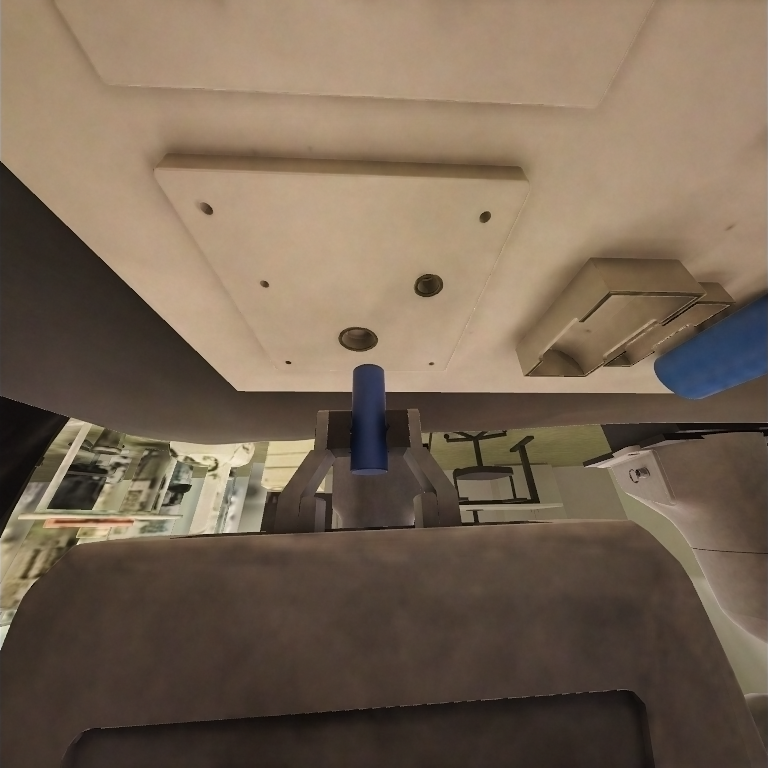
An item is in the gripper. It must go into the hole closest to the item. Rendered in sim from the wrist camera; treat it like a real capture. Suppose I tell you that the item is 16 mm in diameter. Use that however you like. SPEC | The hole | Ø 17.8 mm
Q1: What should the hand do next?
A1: Shift the item 5.9 mm to the left and 1.9 mm away from the viewer. Then slide it straight in.
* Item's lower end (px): (368, 371)
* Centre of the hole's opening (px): (358, 340)
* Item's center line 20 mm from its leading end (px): (368, 408)
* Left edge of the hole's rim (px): (341, 339)
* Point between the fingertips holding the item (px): (368, 411)
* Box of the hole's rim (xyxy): [342, 329, 374, 349]
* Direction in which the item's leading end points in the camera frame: [-0.04, -0.88, 0.47]
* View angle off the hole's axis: 52°
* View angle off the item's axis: 59°
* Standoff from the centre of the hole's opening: 21.0 mm
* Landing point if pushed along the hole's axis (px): (369, 338)
